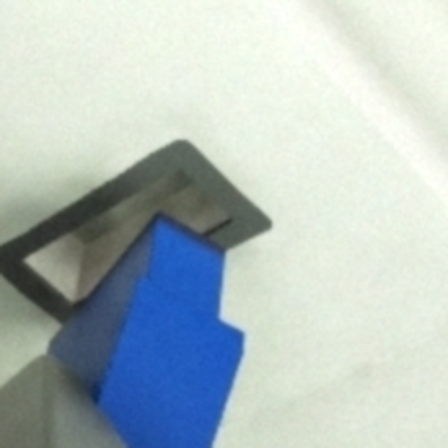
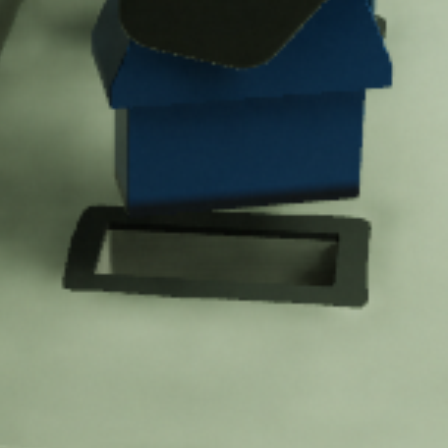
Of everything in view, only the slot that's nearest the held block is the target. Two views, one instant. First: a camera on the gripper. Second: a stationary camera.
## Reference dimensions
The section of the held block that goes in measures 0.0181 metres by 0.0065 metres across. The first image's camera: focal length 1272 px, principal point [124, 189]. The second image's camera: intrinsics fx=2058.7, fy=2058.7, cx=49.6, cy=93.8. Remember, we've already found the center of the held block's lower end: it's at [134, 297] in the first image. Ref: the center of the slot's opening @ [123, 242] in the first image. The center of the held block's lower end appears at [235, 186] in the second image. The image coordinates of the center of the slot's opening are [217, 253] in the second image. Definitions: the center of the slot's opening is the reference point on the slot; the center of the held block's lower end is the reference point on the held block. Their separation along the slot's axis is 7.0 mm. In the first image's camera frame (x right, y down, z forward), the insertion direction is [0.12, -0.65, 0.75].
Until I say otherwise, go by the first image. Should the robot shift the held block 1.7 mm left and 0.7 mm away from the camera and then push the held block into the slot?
Not yet. Tilt the held block's tail end 4° away from the camera, pivoting on its leading end. Turn it 18° clockwise, as seen from its tail end. Then make that move, and push it straight in.
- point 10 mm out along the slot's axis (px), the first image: [108, 325]
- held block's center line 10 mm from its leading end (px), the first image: [118, 382]
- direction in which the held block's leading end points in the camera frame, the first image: [0.13, -0.60, 0.79]
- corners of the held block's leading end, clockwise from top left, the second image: [114, 175], [337, 157], [359, 198], [127, 217]
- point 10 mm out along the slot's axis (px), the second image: [214, 148]
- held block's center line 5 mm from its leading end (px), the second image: [237, 130]
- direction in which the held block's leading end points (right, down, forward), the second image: [0.02, 0.89, 0.47]
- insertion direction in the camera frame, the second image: [0.06, 0.86, 0.51]
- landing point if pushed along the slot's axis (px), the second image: [236, 260]
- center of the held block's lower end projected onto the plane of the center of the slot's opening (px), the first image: [143, 240]
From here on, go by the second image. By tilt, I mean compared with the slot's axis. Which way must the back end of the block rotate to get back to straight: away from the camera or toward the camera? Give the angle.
Toward the camera, 3°
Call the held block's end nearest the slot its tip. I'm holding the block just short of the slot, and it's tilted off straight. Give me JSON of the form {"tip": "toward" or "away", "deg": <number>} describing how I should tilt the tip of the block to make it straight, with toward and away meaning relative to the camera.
{"tip": "away", "deg": 3}
